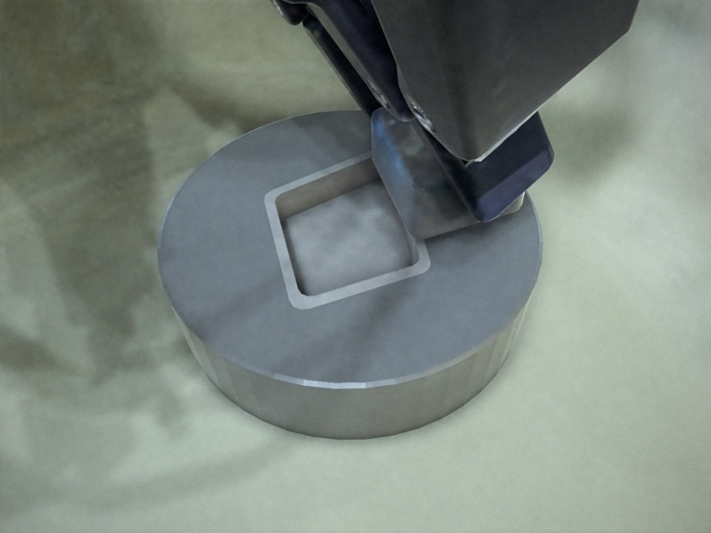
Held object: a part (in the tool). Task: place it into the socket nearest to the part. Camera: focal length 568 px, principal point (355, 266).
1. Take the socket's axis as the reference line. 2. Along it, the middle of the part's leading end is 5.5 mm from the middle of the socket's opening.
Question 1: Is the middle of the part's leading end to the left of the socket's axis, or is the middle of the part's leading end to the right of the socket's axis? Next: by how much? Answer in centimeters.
right, 2.45 cm
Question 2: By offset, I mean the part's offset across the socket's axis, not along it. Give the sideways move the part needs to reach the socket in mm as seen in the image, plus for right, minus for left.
-24.5 mm
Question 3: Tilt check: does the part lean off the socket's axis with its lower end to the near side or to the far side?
near side
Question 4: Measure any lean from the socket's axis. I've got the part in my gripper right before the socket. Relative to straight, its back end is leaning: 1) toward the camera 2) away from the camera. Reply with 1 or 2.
2
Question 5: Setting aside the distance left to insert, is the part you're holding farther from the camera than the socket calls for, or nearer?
Farther
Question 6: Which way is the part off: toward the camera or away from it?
Away from the camera, 11.5 mm.
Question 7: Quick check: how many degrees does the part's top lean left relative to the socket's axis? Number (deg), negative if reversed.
1
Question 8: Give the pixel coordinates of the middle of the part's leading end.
(446, 175)
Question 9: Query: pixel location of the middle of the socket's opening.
(349, 217)
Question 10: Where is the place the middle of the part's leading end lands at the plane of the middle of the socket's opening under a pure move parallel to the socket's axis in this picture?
(444, 191)
